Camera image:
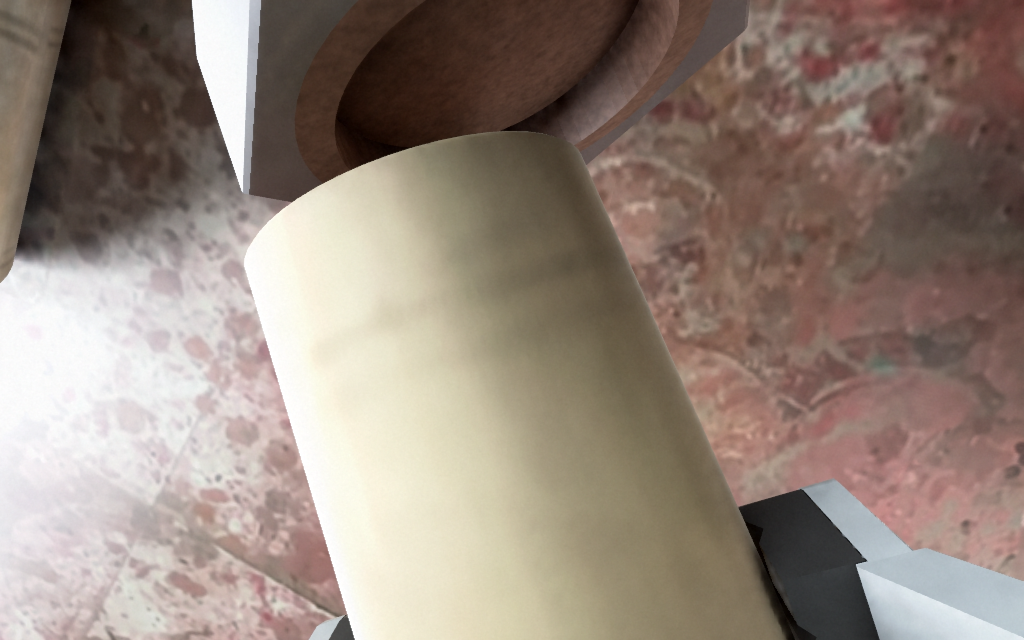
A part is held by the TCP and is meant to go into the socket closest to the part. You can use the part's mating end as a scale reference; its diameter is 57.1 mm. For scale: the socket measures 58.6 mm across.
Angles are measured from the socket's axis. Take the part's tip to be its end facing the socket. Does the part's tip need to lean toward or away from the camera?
It needs to lean away from the camera.
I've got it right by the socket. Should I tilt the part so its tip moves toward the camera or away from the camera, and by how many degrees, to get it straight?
Tip away from the camera, 2°
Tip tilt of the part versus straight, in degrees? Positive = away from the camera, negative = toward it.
-2°
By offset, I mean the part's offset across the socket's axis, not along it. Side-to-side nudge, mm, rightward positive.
20.5 mm
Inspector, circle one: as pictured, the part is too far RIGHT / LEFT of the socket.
Left
